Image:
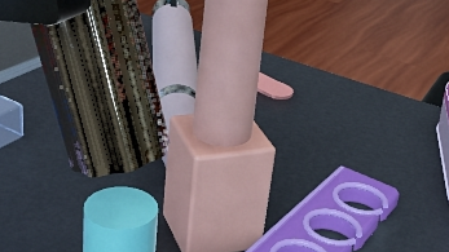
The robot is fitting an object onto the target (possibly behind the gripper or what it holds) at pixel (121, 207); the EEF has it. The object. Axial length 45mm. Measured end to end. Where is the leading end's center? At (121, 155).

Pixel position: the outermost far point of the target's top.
(122, 186)
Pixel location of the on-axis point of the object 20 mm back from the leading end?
(89, 32)
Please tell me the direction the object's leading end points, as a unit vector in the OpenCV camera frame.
[0.16, 0.93, 0.34]
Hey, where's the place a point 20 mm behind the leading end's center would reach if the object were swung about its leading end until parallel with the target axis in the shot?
(126, 38)
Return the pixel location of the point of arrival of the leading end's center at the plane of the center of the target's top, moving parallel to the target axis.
(119, 208)
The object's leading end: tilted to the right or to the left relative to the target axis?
right
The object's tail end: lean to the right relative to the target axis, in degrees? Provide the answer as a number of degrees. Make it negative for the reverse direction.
-15
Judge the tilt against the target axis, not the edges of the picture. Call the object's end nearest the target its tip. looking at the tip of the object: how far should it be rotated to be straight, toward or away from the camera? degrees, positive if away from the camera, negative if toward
+12°
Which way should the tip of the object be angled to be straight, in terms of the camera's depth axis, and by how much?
Away from the camera, 12°
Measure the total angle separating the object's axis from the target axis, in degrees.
19 deg
